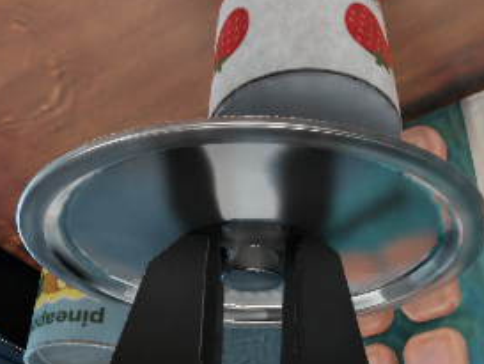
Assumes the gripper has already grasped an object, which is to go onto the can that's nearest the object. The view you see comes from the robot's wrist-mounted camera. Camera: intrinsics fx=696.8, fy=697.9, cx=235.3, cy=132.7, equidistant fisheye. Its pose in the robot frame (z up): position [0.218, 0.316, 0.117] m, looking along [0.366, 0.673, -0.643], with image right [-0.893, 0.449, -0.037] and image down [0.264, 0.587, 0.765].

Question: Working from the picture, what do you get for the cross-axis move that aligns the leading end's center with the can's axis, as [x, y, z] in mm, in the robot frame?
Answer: [-11.9, 1.4, 0.0]
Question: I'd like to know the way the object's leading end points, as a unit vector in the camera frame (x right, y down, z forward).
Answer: [0.03, -0.83, 0.56]
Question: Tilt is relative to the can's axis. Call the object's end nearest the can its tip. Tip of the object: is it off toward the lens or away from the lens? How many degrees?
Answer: Toward the lens, 6°
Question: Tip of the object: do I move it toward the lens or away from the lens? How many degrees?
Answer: Away from the lens, 6°
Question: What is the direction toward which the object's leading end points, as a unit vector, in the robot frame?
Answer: [-0.04, -0.10, -0.99]
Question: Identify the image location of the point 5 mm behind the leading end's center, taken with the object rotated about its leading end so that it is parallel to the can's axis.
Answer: (252, 260)
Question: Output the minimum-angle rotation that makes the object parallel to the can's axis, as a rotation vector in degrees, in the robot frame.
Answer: [6, -2, 0]
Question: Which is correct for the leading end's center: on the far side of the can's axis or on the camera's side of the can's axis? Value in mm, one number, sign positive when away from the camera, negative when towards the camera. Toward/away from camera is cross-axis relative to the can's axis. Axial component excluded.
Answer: +3.5
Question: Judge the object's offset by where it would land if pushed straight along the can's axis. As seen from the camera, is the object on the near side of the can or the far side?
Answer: far
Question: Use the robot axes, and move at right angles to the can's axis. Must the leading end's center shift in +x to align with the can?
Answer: No
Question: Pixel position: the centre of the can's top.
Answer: (305, 146)
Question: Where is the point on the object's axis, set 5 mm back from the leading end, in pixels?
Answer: (253, 261)
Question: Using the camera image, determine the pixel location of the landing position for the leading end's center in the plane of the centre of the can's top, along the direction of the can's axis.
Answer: (255, 156)
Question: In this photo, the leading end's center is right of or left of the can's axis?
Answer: Left
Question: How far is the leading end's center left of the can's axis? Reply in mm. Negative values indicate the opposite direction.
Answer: +11.5
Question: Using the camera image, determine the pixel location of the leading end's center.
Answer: (253, 240)
